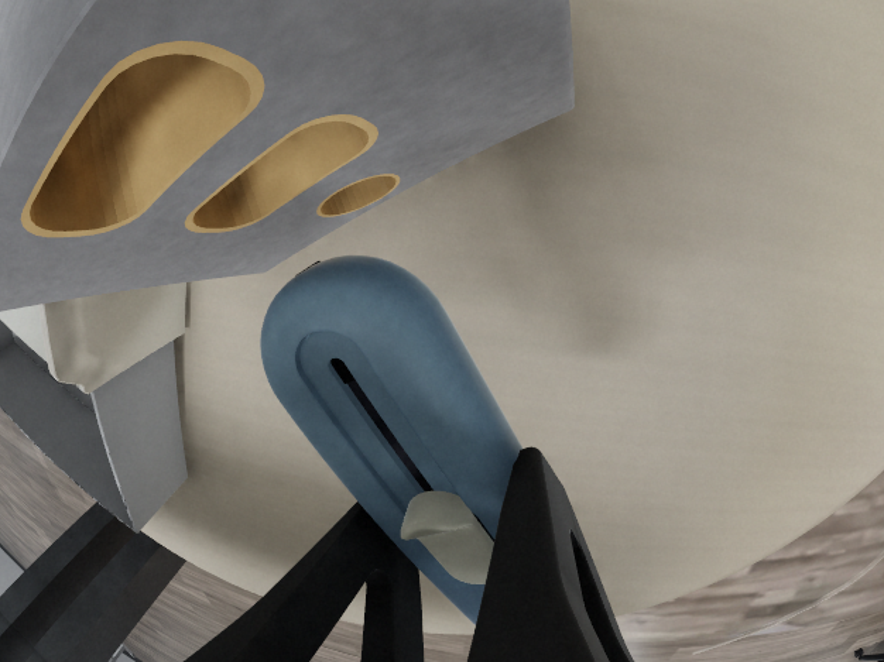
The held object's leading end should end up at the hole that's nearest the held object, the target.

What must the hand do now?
Swing the held object's tail end 9° left and 12° towards the camera, pivoting on its leading end. Move the held object 10.3 mm away from the camera. Then slide it straight in.
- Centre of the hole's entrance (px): [277, 180]
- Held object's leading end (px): [303, 270]
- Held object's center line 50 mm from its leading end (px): [461, 508]
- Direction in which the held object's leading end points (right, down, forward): [-0.47, -0.83, -0.28]
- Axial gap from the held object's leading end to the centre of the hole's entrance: 19.3 mm
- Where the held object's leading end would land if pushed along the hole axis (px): [262, 159]
